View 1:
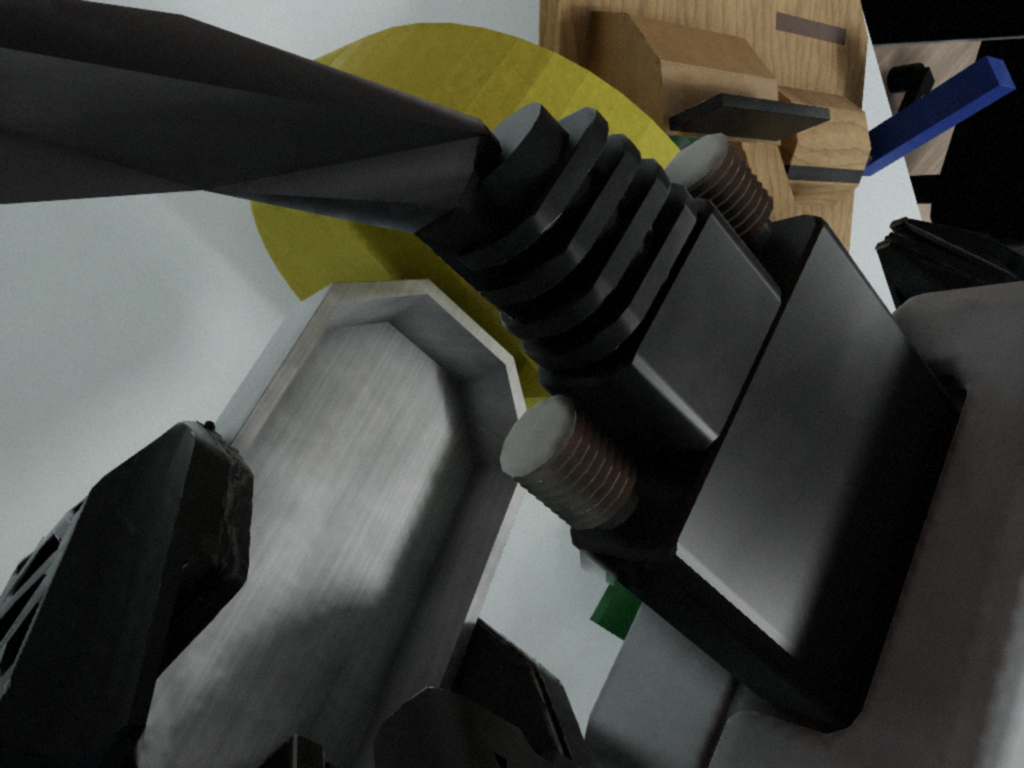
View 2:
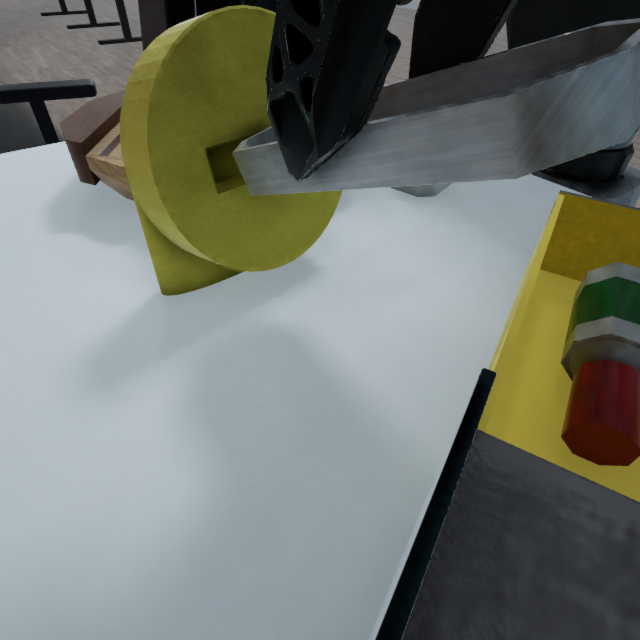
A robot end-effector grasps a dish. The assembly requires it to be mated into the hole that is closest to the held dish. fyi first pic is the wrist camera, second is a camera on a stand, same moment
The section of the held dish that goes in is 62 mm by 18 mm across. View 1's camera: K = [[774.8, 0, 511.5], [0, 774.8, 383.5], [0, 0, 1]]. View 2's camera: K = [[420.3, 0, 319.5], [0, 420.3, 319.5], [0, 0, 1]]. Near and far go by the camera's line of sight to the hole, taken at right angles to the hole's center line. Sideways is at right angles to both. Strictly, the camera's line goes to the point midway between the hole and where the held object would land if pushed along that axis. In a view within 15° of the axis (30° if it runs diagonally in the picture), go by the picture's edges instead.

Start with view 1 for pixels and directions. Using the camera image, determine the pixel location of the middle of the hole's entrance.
[457, 315]
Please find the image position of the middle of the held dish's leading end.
[449, 329]
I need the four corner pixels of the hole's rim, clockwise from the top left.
[345, 225], [397, 209], [559, 396], [504, 398]
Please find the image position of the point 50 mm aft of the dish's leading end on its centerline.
[355, 513]
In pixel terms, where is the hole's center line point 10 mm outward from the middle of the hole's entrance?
[438, 347]
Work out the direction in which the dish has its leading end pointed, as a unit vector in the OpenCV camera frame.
[0.33, -0.77, 0.54]
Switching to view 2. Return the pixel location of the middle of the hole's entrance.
[267, 153]
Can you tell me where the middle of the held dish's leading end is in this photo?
[271, 149]
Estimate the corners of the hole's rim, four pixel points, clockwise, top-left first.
[204, 148], [311, 116], [317, 157], [217, 194]
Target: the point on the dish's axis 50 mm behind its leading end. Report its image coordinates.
[349, 134]
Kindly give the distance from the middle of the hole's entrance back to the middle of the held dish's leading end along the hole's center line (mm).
5.8 mm
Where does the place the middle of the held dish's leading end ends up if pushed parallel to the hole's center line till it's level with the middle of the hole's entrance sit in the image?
[264, 149]
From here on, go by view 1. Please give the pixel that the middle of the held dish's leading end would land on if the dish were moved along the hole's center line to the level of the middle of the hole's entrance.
[460, 311]
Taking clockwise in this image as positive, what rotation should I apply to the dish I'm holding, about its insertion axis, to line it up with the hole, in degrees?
+8°
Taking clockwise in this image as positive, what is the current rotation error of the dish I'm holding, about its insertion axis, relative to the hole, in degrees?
-8°
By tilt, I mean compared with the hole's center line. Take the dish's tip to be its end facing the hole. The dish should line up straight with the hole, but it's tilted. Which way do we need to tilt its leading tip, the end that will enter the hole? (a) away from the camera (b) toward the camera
b
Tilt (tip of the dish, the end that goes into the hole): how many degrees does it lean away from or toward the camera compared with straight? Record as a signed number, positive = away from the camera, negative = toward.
6°
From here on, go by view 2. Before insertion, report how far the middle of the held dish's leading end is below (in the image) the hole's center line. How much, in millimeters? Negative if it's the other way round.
-1.7
